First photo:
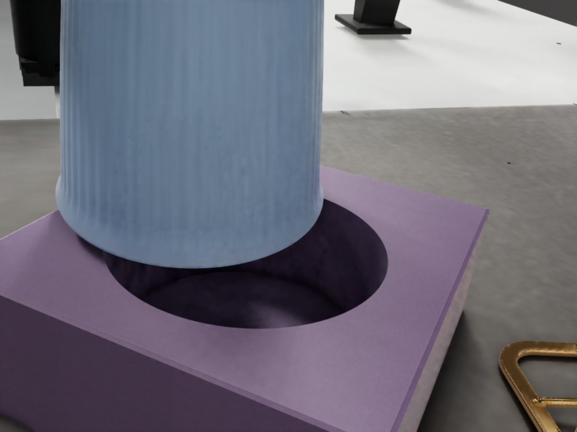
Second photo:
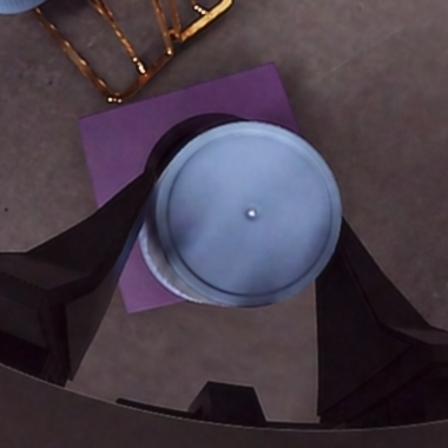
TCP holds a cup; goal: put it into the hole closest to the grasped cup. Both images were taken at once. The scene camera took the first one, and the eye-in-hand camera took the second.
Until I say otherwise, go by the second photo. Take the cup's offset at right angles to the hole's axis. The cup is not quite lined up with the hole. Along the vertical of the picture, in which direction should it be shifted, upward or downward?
Upward
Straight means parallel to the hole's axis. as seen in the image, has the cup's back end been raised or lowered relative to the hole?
it's been raised.
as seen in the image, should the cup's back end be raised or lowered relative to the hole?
it should be lowered.
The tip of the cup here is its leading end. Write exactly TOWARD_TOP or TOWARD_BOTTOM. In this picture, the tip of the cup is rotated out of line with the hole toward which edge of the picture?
TOWARD_BOTTOM
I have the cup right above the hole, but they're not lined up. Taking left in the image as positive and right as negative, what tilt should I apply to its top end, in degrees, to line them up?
4.6°
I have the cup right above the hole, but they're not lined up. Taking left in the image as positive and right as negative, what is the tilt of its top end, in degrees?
-4.6°
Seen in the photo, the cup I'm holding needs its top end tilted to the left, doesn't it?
Yes
